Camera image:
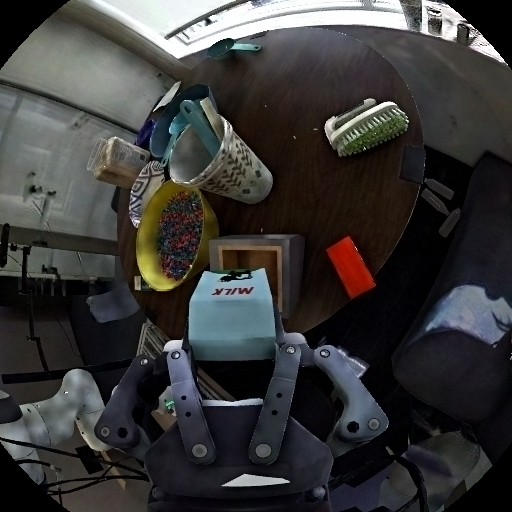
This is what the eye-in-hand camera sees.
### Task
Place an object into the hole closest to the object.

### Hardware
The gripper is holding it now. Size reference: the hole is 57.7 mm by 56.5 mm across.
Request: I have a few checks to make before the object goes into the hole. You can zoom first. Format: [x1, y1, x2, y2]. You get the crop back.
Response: [160, 190, 360, 390]
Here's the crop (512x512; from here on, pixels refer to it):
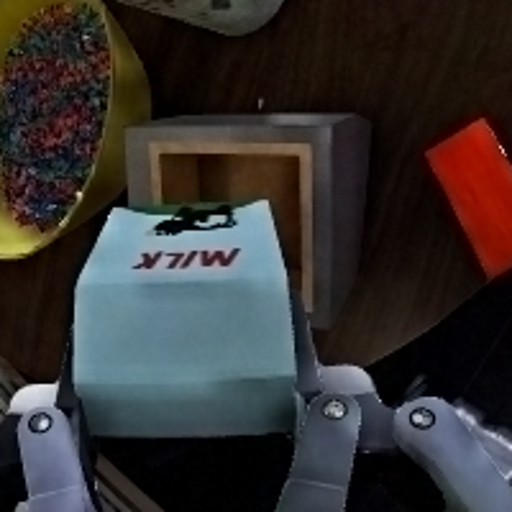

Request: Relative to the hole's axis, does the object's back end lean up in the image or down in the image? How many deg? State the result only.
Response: down, 7 degrees

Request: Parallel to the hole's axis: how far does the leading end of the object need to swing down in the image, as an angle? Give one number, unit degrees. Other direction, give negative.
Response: 7

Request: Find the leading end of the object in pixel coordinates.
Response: [195, 272]

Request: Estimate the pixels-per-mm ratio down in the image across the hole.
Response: 2.5

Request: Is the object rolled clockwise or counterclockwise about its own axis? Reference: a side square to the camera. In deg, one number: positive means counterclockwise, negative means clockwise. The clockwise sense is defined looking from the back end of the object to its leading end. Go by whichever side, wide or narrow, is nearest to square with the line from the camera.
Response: 7

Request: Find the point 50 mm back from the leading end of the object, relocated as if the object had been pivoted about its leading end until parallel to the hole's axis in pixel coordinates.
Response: [116, 331]

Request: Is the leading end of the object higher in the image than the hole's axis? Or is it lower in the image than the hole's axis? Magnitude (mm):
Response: lower, 8.5 mm

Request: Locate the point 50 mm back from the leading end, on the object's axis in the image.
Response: [190, 357]

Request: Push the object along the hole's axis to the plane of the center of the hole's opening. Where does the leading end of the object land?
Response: [228, 247]

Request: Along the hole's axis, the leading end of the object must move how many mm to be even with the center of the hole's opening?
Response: 29.8 mm

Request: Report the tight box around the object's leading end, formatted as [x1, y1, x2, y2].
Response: [112, 199, 272, 335]
